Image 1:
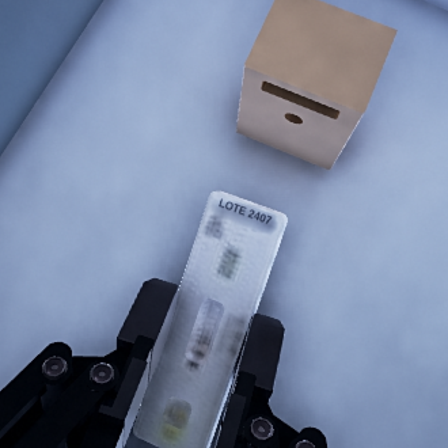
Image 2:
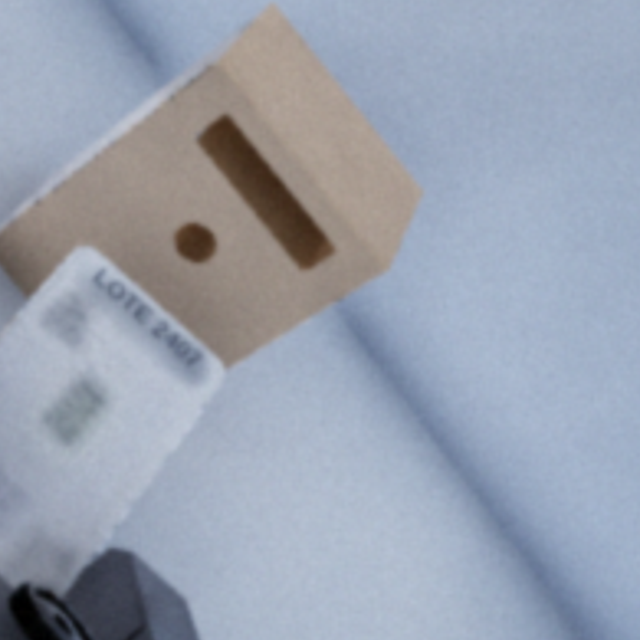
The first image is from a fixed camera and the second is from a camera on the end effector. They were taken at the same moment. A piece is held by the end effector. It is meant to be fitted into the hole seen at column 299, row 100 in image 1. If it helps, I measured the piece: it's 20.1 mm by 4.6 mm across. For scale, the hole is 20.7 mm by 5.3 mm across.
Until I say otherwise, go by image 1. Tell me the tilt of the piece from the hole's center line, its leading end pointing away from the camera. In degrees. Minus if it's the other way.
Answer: -22
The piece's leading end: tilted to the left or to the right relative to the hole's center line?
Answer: Left
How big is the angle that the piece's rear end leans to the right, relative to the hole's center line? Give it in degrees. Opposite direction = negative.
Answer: 5
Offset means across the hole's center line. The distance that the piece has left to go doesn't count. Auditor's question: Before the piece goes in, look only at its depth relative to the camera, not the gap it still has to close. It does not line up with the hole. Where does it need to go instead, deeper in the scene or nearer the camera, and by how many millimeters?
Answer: Nearer the camera, 5.1 mm
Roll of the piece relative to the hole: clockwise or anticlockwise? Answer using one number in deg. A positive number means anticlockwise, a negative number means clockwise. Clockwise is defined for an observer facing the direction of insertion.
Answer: 10
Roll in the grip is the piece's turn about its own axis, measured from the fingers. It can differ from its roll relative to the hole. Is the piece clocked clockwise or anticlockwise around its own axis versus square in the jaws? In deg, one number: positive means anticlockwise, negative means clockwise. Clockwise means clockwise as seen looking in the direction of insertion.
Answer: 11
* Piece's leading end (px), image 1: (250, 202)
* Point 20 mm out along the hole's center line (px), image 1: (269, 169)
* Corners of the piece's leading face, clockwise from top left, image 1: (211, 189), (216, 189), (289, 215), (286, 216)
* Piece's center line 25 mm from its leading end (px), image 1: (218, 296)
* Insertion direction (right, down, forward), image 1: [0.40, -0.88, 0.26]
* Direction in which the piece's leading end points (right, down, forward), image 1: [0.31, -0.94, -0.11]
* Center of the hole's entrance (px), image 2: (265, 194)
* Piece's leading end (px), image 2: (150, 312)
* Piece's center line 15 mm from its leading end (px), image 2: (70, 411)
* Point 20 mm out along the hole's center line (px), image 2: (217, 265)
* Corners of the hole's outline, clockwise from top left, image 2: (193, 137), (226, 112), (338, 250), (303, 273)
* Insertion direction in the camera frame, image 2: [0.36, -0.43, 0.83]
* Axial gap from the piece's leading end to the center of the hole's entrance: 28.1 mm
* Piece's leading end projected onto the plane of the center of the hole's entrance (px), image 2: (226, 207)
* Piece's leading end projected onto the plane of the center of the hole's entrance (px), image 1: (291, 106)
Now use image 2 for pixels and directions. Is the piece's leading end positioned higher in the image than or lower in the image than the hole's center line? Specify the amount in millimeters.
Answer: 2.4 mm lower
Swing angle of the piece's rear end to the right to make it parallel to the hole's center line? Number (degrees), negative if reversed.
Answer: 13
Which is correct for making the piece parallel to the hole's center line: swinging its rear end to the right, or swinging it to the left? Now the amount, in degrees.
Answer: 13 degrees right
